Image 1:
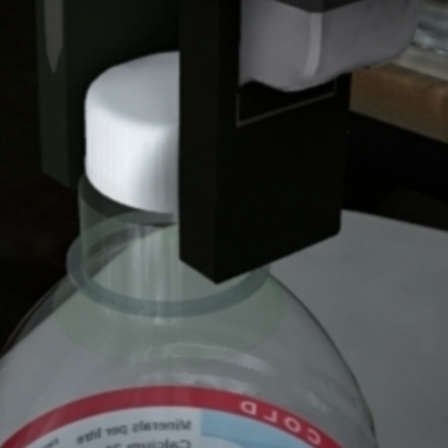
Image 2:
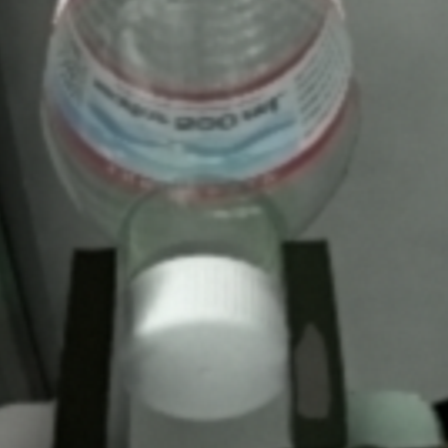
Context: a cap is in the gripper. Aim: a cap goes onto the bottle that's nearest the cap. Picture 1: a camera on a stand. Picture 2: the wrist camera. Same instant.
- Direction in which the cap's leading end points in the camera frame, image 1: [0.07, 0.86, 0.50]
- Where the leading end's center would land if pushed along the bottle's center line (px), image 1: (187, 246)
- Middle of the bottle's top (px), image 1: (167, 254)
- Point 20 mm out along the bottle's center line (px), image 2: (204, 338)
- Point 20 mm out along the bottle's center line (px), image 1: (165, 123)
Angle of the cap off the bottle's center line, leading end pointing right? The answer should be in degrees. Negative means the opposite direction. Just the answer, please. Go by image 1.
0
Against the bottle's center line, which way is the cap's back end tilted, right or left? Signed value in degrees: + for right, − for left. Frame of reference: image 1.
0
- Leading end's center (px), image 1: (186, 164)
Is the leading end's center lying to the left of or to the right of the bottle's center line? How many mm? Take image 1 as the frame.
3 mm right
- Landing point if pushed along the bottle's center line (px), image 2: (203, 258)
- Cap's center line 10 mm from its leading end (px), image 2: (204, 367)
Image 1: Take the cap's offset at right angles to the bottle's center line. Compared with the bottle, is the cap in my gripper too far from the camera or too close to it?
It's too far from the camera.
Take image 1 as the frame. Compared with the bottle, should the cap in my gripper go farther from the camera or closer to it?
It should go closer to the camera.
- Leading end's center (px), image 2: (204, 316)
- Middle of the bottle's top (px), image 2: (203, 243)
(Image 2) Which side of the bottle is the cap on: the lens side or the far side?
the far side
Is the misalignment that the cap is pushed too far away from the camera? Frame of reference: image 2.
Yes
